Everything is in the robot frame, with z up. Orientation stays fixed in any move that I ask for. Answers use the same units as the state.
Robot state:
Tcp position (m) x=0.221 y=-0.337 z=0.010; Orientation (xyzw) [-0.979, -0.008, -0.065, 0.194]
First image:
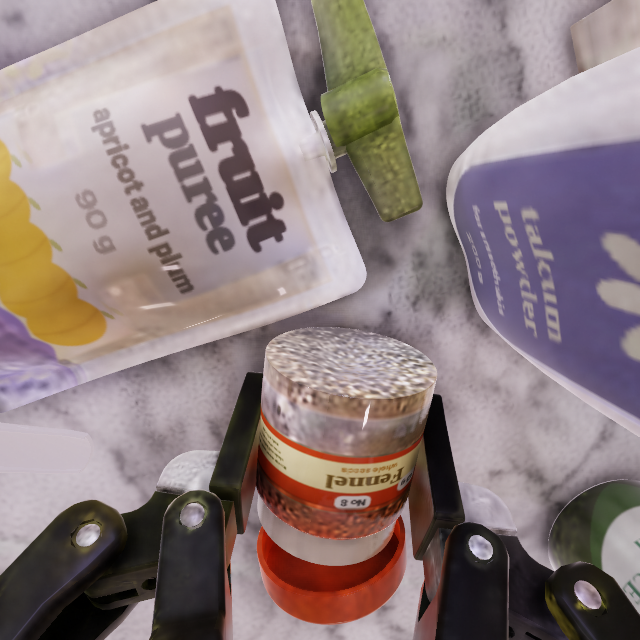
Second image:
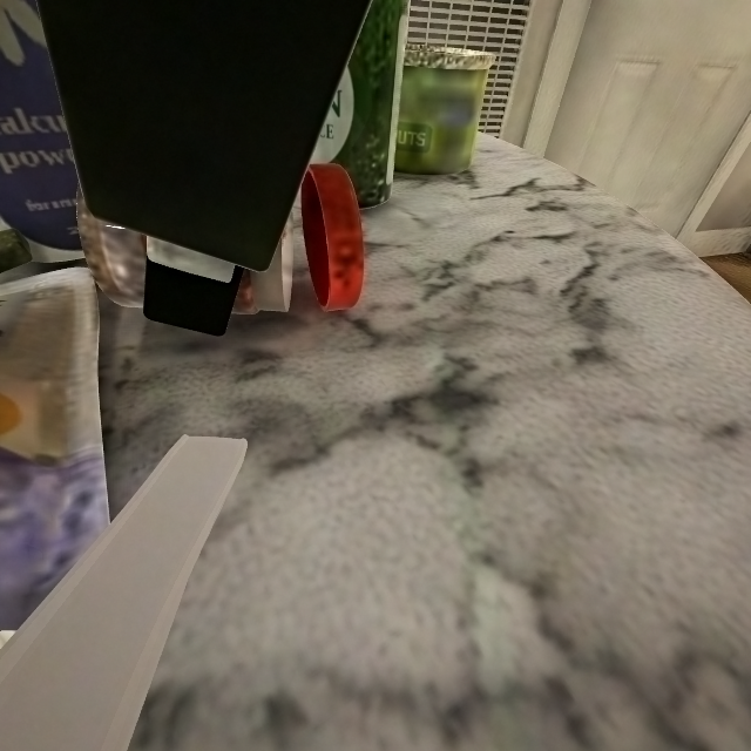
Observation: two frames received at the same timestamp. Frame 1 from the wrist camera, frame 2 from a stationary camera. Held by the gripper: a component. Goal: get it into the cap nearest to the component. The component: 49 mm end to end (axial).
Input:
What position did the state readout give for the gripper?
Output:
x=0.221 y=-0.337 z=0.010
